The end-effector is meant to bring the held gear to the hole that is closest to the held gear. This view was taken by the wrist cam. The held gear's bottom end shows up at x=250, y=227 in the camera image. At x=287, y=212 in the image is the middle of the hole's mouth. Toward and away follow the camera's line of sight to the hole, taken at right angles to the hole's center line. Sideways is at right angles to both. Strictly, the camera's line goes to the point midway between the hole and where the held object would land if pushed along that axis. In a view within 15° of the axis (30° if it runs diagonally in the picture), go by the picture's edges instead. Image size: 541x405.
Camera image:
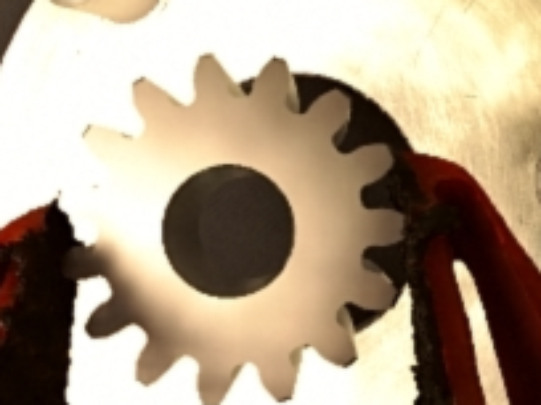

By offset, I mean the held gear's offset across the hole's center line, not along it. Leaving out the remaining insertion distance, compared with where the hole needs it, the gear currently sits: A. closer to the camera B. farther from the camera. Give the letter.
A
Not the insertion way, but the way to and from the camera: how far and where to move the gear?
2.8 mm farther from the camera
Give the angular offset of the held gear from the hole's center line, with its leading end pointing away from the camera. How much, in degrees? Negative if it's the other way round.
+13
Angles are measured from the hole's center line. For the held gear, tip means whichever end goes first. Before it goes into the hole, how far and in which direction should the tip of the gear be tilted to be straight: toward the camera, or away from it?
13° toward the camera
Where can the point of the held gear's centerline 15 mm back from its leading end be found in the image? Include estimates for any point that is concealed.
x=238, y=229
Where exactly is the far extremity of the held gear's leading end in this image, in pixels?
x=116, y=274
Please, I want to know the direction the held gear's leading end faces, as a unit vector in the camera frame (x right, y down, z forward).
[0.20, 0.16, 0.97]
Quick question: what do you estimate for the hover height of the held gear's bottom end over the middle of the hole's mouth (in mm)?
31.1
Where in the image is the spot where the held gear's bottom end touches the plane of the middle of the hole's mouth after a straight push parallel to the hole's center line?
x=301, y=207
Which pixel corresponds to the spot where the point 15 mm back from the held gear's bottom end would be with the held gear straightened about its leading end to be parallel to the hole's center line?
x=215, y=240
